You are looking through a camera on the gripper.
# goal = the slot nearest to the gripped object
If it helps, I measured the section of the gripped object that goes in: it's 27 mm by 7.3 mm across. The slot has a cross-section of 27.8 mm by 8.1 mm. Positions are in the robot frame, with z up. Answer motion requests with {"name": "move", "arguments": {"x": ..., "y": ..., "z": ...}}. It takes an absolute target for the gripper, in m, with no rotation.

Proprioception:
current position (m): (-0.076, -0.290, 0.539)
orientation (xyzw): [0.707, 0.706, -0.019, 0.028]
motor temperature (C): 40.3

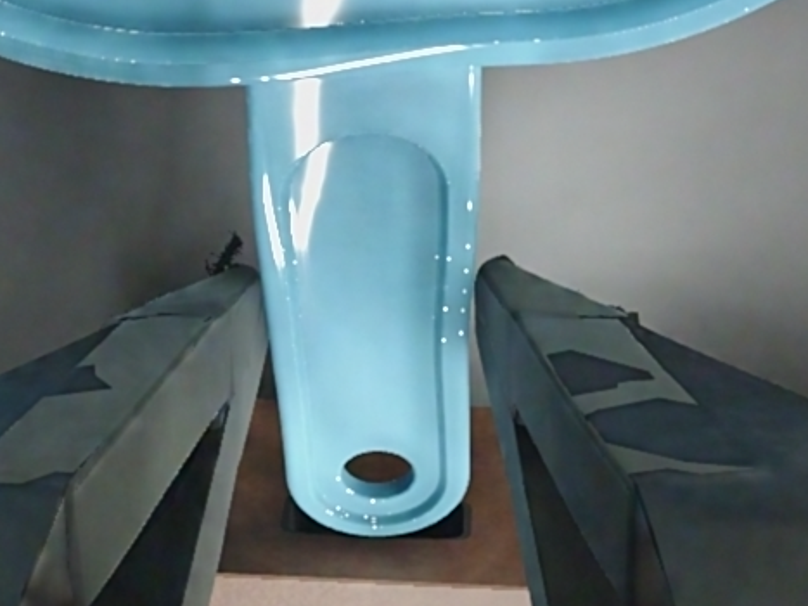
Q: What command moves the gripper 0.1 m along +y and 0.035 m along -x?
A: {"name": "move", "arguments": {"x": -0.111, "y": -0.190, "z": 0.539}}

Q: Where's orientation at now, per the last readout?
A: [0.707, 0.706, -0.019, 0.028]
